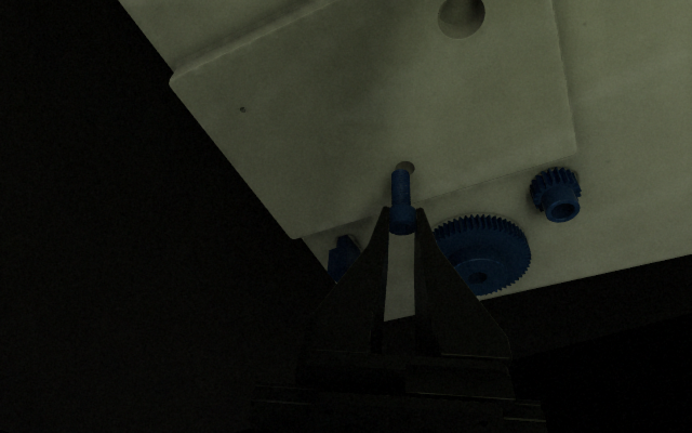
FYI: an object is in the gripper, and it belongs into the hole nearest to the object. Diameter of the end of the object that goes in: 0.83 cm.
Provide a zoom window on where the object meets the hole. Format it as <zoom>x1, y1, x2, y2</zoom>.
<zoom>340, 120, 470, 250</zoom>
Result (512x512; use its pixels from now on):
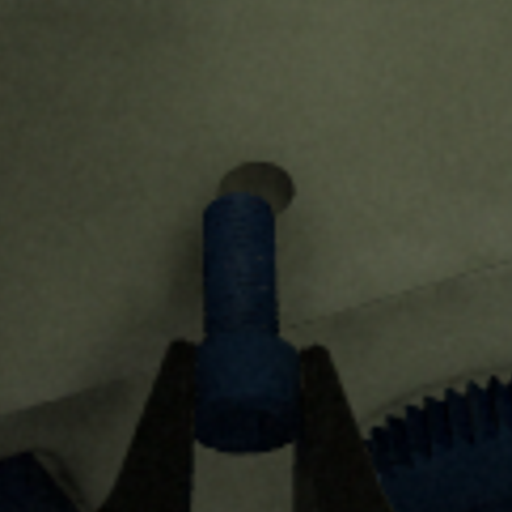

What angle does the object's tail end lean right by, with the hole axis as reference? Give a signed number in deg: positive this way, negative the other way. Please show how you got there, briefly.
Leading end at (238,215)
20 mm back along its center line: (243,362)
If it were straight, that would be at (245,334)
The difference has a component of 3.3 px left
At about 9.29 px/mm, that's 3.3 / 9.29 = 0.4 mm
Its tail end leans asin(0.4 / 20) = 1° that way, so its leading end points right
So: -1

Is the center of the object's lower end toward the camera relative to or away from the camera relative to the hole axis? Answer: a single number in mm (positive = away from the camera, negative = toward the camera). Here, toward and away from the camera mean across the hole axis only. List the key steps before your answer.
Leading end at (238,215), hole at (256,192)
Gap along the axis ≈ 10.1 mm
Pushed straight in, it lands at (235,160)
Its miss has a component of 33.7 px toward the camera
Scale that way ≈ 6.63 px/mm
Offset = 33.7 / 6.63 = 5.1 mm
So: -5.1

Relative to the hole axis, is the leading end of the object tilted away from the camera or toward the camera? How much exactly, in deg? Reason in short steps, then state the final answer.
If it were straight, the object would be seen about 39° from end-on
It's seen about 53° from end-on
Its tail end leans 53 - 39 = 14° away from the camera, so its leading end points toward the camera
So: toward, 14 degrees

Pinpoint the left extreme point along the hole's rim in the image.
(218,195)

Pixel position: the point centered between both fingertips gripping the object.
(252,386)

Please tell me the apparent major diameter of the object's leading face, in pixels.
72 px

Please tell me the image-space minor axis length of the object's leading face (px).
43 px

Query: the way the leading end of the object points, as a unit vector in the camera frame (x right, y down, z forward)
[0.03, -0.85, 0.53]
